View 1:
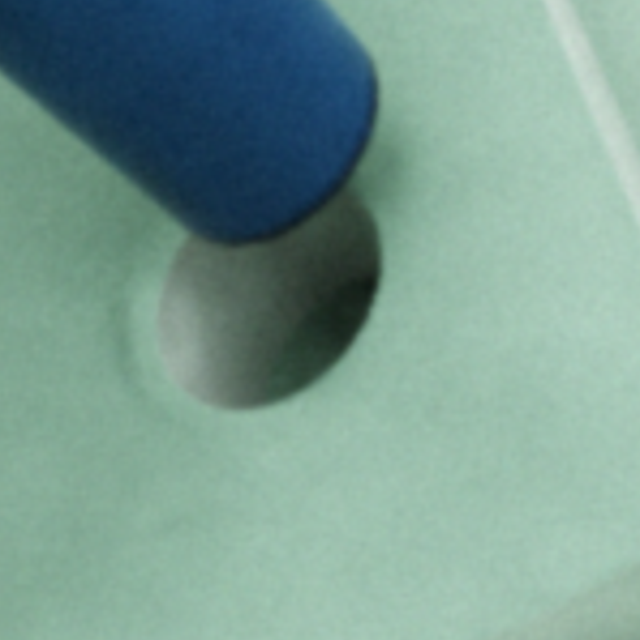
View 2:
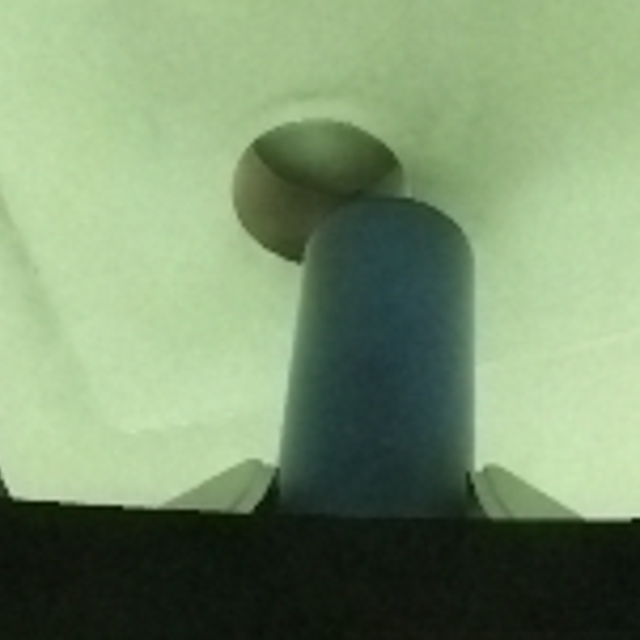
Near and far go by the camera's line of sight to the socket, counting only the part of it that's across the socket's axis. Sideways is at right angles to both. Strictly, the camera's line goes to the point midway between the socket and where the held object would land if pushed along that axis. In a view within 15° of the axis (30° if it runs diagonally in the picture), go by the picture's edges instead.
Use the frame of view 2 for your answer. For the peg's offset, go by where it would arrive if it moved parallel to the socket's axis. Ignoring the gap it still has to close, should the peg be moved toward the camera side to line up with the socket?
Yes

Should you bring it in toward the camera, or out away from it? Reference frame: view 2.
In toward the camera

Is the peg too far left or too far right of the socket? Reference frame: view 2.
right

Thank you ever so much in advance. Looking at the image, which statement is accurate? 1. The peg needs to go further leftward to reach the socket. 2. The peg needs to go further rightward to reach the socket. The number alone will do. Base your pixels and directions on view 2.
1
